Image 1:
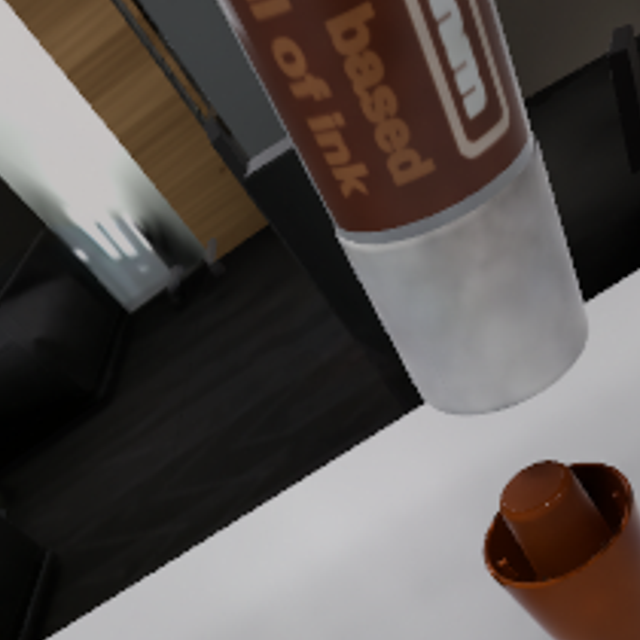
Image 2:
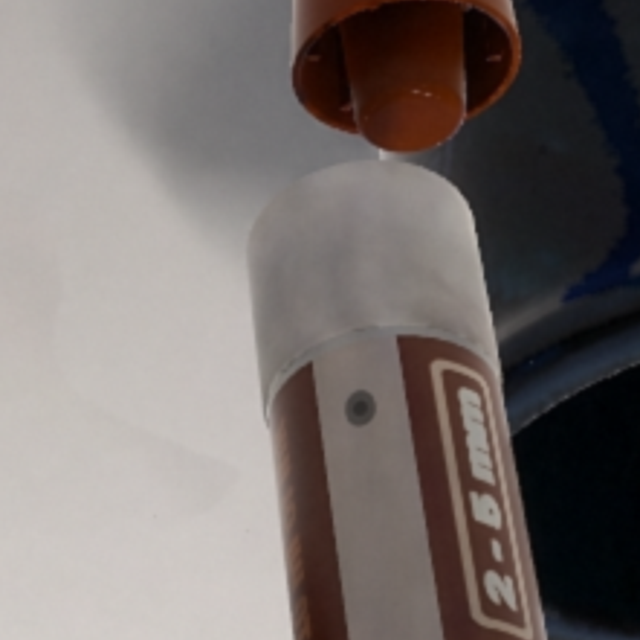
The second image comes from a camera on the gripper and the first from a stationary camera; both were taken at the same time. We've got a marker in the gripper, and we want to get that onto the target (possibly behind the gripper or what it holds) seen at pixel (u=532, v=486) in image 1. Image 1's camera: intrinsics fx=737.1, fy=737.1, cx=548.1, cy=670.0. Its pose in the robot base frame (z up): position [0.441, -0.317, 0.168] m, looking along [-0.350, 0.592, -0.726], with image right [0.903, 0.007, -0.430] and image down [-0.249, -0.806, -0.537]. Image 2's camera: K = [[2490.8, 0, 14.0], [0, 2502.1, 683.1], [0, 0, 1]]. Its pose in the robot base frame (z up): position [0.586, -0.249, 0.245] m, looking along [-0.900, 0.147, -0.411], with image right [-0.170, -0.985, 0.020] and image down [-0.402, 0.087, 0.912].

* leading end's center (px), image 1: (502, 355)
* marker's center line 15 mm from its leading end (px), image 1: (438, 196)
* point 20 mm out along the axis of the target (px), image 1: (430, 321)
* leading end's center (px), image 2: (358, 239)
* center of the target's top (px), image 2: (411, 125)
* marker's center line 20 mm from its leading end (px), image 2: (388, 442)
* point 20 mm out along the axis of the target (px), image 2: (433, 337)
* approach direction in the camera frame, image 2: [-0.02, -0.91, 0.41]
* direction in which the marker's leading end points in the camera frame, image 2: [-0.04, -0.84, 0.54]
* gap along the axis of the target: 1.20 cm
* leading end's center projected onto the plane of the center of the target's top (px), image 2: (346, 113)
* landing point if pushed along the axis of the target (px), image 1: (554, 447)
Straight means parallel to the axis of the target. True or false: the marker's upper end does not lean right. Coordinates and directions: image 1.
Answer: false
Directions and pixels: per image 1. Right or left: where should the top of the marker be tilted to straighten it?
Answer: left
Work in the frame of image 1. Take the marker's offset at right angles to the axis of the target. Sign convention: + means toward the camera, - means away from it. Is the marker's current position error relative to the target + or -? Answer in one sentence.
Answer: The error is -.
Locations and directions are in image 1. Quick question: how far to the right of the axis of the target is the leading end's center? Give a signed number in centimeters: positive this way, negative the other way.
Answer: 0.41
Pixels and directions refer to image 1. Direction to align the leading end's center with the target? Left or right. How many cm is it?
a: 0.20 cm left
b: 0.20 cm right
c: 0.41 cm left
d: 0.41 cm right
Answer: c
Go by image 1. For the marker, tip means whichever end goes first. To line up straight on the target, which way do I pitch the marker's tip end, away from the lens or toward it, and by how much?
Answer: Toward the lens, 5°
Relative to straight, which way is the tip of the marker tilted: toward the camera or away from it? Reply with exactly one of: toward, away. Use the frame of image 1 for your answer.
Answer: away
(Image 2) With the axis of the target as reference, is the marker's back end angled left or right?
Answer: right
